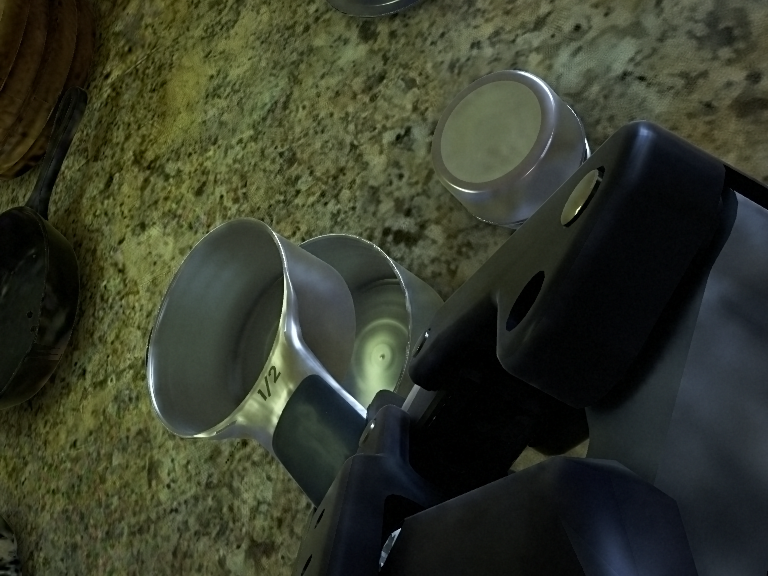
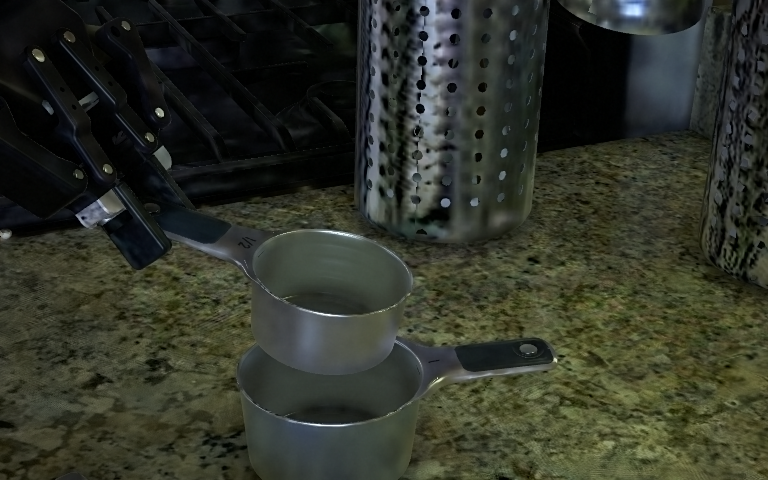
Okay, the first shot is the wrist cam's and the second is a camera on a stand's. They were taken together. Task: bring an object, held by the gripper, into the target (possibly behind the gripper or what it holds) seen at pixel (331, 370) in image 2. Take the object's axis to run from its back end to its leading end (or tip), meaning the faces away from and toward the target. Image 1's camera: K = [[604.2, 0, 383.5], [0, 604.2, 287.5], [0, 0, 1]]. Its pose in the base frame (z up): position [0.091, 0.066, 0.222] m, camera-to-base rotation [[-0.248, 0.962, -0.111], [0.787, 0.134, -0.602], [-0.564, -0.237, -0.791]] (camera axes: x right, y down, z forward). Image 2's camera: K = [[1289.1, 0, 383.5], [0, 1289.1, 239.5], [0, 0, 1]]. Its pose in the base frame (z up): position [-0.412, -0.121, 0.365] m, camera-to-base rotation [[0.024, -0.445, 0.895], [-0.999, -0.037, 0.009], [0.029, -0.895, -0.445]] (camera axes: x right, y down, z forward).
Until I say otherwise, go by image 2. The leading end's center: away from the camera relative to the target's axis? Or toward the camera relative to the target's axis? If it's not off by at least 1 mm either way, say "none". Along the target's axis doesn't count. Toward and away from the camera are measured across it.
away
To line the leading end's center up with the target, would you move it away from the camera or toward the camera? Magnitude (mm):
toward, 5.2 mm
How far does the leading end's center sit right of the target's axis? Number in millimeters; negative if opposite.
-4.1
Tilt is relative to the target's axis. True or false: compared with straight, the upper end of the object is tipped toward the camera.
True
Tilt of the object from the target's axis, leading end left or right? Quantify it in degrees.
left, 7 deg
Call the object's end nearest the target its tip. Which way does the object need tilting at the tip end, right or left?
Right
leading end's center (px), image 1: x=291, y=347
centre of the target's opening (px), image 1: x=315, y=339
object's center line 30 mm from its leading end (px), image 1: x=222, y=326
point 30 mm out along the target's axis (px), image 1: x=259, y=325
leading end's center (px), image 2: x=322, y=334
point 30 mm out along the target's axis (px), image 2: x=331, y=314
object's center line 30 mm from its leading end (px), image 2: x=331, y=278
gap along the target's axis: 16.4 mm
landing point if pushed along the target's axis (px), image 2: x=322, y=364
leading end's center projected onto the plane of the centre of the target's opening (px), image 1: x=320, y=354
